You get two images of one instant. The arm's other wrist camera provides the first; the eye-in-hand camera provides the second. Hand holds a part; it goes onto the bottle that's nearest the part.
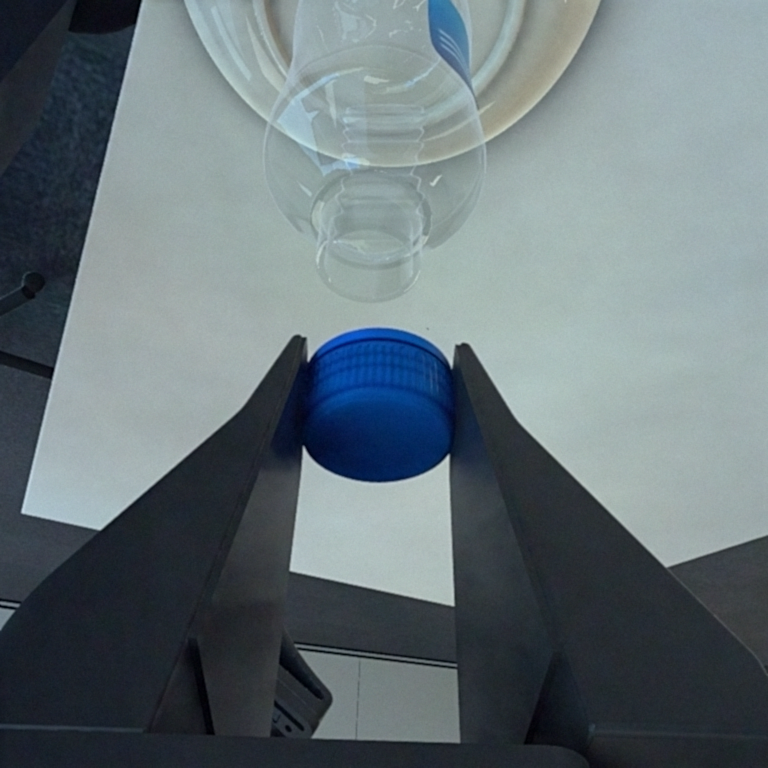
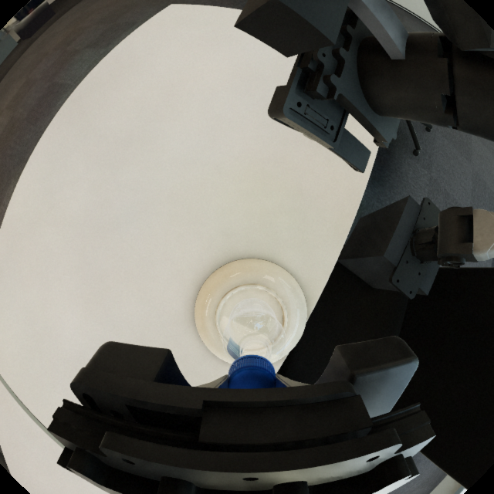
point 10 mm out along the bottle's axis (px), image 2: (256, 361)
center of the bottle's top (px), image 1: (368, 266)
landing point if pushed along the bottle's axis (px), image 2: (251, 355)

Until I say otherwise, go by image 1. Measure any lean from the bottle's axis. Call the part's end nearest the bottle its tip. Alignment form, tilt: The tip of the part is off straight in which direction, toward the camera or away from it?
The tip is off straight by 6.1° away from the camera.
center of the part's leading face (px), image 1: (378, 381)
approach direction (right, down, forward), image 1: [0.03, -0.81, 0.59]
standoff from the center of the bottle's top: 34.7 mm
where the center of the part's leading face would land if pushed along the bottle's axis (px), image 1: (383, 270)
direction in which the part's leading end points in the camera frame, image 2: [0.03, -0.02, 1.00]

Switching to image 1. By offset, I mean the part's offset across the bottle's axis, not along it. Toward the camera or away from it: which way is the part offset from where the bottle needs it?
Away

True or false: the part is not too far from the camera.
False
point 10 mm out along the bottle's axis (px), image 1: (366, 295)
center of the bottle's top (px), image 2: (255, 356)
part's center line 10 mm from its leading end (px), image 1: (378, 417)
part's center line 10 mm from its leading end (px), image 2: (251, 381)
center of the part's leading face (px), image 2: (251, 373)
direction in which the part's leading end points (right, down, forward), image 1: [0.00, -0.74, 0.67]

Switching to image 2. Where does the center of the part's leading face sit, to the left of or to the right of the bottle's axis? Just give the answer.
left

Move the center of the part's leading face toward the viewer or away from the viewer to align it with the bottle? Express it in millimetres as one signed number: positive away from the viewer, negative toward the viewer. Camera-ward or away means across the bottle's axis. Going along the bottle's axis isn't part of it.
1.1

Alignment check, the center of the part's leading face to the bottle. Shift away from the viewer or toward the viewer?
away

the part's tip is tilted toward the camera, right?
yes
